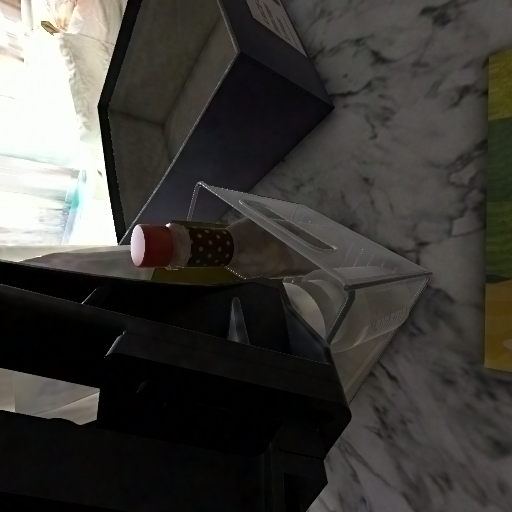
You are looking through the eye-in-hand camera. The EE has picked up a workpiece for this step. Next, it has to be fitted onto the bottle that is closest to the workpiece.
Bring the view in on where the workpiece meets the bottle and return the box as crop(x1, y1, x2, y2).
crop(250, 250, 390, 390)
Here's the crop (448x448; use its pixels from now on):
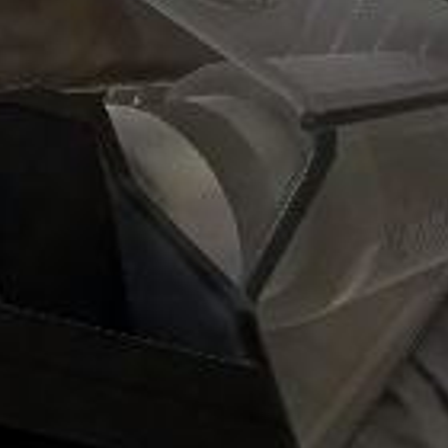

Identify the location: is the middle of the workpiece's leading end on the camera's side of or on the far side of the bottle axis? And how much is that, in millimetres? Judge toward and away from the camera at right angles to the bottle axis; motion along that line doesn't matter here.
0.4 mm to the camera's side
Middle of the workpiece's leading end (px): [126, 237]
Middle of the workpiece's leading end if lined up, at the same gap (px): [120, 221]
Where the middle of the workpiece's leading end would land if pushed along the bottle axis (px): [186, 221]
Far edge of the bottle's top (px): [104, 226]

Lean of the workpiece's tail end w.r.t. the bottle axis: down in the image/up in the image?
Down

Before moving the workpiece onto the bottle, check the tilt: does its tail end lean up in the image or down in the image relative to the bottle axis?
Down
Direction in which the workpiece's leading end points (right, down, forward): [0.71, -0.06, 0.70]
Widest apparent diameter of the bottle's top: 222 px
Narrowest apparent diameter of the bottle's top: 169 px
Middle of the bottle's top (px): [180, 206]
